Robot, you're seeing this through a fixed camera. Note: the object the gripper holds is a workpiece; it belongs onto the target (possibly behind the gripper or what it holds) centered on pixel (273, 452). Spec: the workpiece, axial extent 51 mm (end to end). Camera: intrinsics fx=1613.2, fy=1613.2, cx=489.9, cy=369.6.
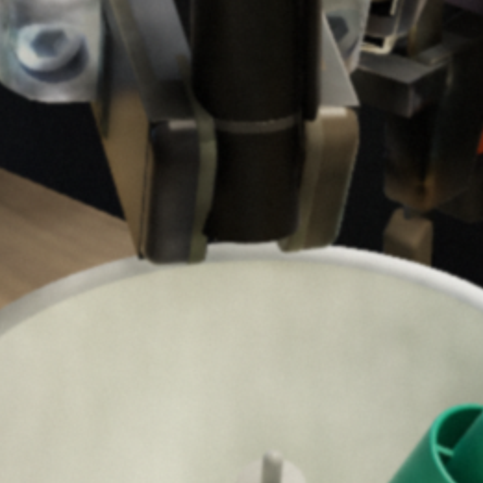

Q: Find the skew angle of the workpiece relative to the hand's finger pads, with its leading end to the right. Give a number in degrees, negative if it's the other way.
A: 0

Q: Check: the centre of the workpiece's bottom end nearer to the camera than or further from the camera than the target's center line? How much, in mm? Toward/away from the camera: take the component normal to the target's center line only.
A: further, 1 mm

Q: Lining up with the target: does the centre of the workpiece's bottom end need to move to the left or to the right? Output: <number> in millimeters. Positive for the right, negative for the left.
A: 3

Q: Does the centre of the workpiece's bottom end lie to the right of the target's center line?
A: no

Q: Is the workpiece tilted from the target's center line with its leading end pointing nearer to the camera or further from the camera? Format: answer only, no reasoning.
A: nearer

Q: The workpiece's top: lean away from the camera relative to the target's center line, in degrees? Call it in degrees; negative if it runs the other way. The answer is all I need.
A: 5

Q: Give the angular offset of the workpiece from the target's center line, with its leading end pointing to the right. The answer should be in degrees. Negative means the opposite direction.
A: -1

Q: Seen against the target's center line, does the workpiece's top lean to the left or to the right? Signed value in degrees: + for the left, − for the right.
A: -1

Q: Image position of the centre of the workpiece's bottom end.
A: (246, 221)

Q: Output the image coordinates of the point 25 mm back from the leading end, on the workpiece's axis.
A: (247, 7)

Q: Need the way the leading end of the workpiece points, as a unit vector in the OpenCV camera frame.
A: [-0.08, 0.87, 0.48]

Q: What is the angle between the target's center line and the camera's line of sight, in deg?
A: 53 deg

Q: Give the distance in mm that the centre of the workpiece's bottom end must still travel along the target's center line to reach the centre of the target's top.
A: 32 mm

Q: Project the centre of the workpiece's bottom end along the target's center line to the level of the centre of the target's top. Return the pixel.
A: (252, 450)

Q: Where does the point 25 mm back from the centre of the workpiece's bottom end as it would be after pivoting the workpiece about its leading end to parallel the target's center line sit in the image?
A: (242, 13)
